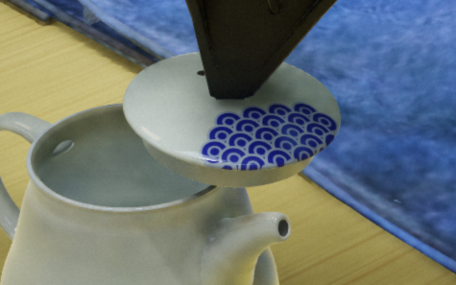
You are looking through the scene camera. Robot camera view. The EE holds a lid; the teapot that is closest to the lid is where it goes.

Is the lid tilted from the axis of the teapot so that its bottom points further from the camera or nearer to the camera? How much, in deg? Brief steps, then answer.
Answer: If it were straight, the lid would be seen about 60° from end-on
It's seen about 57° from end-on
Its back end leans 60 - 57 = 3° nearer to the camera, so its bottom points further from the camera
Answer: 3° further
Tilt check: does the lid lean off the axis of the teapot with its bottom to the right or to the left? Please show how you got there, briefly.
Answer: Bottom at (229, 140)
10 mm back along its center line: (231, 111)
If it were straight, that would be at (228, 110)
The difference has a component of 3.5 px to the right
At about 3.44 px/mm, that's 3.5 / 3.44 = 1.0 mm
Its back end leans asin(1.0 / 10) = 6° that way, so its bottom points to the left
Answer: Left
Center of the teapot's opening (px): (132, 153)
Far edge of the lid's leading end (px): (226, 94)
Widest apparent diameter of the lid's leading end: 175 px
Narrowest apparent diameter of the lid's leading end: 94 px
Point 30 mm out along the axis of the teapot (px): (127, 63)
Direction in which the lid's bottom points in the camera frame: [-0.10, 0.84, 0.54]
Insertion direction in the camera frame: [0.01, 0.86, 0.51]
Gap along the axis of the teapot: 3.7 mm
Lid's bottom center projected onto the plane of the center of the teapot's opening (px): (229, 151)
